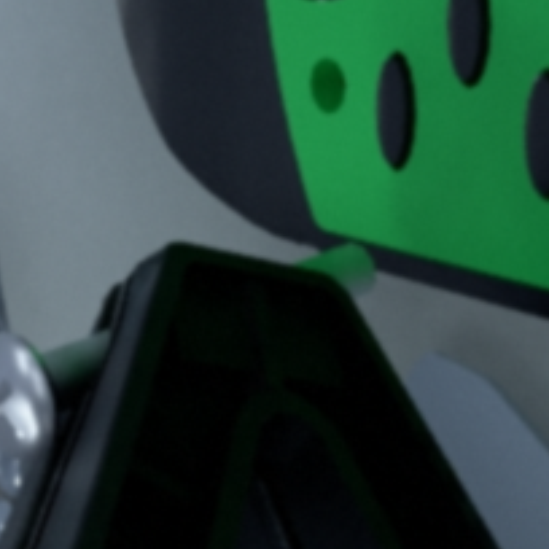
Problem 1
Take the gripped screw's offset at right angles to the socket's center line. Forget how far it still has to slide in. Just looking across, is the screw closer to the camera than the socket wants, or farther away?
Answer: closer

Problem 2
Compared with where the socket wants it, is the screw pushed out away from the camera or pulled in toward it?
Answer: Pulled in

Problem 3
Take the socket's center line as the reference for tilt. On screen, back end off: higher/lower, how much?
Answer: Lower, 8°

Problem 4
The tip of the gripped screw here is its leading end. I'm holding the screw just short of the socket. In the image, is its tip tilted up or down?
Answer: Up

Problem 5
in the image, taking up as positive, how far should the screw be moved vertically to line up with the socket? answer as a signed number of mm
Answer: +13.6 mm

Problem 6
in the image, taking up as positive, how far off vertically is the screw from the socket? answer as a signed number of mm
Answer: -13.6 mm

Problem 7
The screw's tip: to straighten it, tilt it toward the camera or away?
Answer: Toward, by 5°.

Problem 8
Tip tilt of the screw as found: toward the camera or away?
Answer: As found, the tip is tilted 5° away from the camera.
